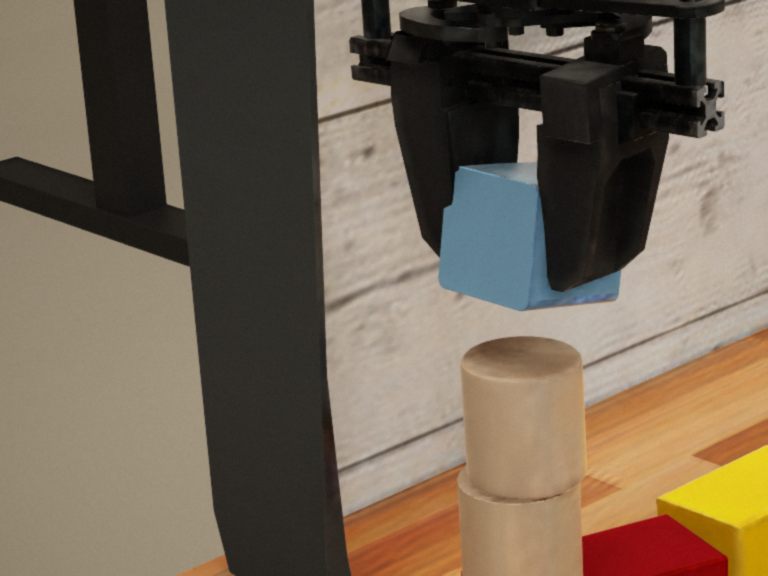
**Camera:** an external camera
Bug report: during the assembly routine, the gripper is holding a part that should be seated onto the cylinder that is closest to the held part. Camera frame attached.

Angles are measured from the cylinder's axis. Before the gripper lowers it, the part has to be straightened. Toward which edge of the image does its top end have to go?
Left
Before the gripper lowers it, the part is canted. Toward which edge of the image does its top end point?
Right
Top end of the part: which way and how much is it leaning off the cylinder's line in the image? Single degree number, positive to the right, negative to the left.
7°
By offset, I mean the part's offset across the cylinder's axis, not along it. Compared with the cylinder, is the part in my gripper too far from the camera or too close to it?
It's too close to the camera.
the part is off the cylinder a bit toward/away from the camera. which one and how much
toward, 1.9 mm
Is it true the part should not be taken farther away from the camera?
No
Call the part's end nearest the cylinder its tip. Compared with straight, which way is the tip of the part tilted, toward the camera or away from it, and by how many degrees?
Toward the camera, 9°
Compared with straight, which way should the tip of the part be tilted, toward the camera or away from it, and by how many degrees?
Away from the camera, 9°
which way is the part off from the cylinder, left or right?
right
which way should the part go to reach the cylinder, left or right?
left
